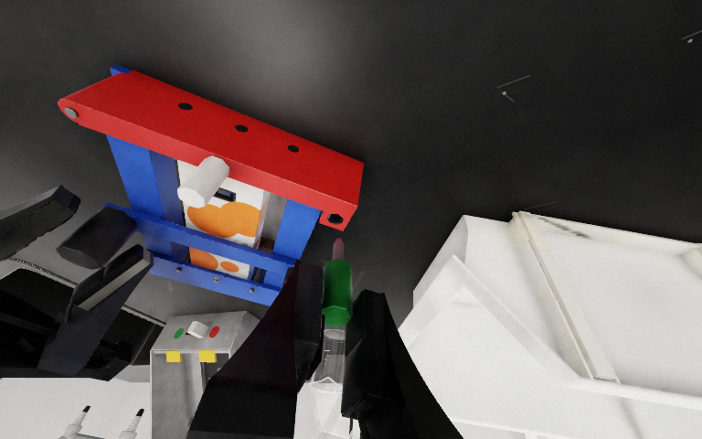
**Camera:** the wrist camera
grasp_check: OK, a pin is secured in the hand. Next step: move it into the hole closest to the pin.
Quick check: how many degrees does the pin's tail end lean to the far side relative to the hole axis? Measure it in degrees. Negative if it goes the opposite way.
-13.4

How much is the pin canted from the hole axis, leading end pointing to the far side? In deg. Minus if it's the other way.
+13.4

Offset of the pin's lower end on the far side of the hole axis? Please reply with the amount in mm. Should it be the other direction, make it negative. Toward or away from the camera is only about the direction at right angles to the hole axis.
+7.7

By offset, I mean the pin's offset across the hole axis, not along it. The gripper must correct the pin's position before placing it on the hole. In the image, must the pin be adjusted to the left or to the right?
To the left

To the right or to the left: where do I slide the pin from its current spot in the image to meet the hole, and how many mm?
To the left, 4.7 mm

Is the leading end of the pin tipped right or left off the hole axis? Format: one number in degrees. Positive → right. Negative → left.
-4.5
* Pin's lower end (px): (339, 239)
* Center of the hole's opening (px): (335, 219)
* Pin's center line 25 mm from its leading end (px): (337, 270)
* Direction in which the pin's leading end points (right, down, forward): [0.00, -0.56, 0.83]
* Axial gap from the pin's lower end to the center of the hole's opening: 8.4 mm
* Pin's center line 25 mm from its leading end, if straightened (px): (332, 276)
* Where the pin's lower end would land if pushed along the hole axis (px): (341, 229)
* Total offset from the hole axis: 9.1 mm
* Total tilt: 14.1°
